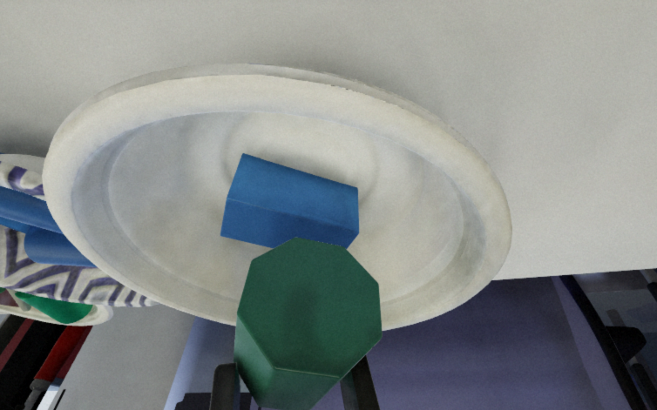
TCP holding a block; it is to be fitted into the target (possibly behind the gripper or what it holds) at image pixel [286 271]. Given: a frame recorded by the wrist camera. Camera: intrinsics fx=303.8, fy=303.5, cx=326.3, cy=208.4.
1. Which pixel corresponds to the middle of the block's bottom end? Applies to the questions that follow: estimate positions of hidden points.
[307, 273]
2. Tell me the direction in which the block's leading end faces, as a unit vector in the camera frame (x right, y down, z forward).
[0.06, -0.71, 0.70]
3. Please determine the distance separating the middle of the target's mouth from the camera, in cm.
12.0 cm
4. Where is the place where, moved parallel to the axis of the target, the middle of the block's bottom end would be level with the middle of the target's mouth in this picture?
[308, 265]
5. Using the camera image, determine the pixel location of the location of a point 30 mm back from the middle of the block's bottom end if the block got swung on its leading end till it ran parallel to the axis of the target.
[298, 363]
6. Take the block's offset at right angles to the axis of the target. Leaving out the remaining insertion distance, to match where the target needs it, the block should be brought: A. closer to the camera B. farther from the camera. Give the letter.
B
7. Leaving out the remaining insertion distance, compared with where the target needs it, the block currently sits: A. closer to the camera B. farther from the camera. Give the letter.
A
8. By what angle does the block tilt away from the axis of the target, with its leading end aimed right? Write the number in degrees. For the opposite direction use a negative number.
1
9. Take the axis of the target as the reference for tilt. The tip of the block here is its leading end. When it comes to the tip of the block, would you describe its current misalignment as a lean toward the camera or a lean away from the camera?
Away
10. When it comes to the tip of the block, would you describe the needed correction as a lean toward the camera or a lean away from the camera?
Toward
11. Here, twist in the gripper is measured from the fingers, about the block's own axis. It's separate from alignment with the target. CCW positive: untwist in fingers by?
+7°
